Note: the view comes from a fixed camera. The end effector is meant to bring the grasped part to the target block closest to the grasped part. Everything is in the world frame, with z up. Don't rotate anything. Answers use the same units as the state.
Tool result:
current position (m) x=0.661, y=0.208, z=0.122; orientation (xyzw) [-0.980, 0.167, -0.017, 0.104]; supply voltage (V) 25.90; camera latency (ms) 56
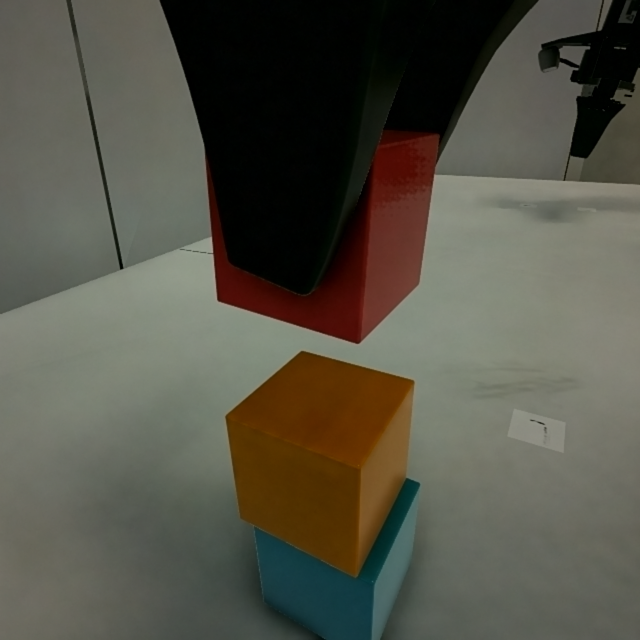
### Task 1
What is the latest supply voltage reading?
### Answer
25.90 V
